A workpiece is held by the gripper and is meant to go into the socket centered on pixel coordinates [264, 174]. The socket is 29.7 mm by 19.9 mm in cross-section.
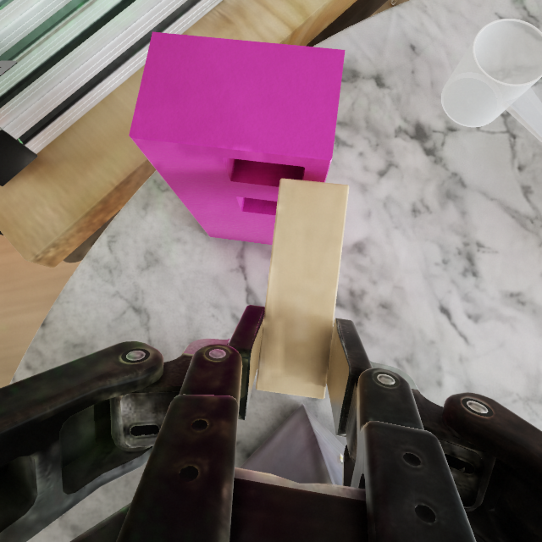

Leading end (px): [313, 186]
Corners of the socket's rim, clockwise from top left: [222, 157], [305, 166], [302, 189], [230, 181]
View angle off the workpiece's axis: 75°
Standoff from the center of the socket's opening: 0.0035 m
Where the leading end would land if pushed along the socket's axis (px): [314, 177]
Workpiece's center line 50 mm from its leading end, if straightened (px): [296, 321]
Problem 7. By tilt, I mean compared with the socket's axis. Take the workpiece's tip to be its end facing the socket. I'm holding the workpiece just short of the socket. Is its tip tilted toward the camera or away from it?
Toward the camera.
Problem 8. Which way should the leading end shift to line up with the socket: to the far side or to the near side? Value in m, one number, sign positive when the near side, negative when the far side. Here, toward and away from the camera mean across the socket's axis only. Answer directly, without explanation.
-0.0033
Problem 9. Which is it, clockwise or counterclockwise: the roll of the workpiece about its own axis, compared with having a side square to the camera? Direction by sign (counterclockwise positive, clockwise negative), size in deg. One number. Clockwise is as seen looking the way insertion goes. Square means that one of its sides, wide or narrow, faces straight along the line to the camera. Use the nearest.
-2
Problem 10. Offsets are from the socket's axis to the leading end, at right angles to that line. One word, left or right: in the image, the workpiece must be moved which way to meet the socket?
left
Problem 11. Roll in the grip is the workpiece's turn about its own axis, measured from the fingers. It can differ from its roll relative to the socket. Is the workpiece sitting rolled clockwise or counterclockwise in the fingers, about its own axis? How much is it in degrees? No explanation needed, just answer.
Counterclockwise, 1°
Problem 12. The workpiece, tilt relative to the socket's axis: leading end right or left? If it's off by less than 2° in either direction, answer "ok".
ok
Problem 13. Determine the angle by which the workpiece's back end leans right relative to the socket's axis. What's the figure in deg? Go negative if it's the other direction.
1
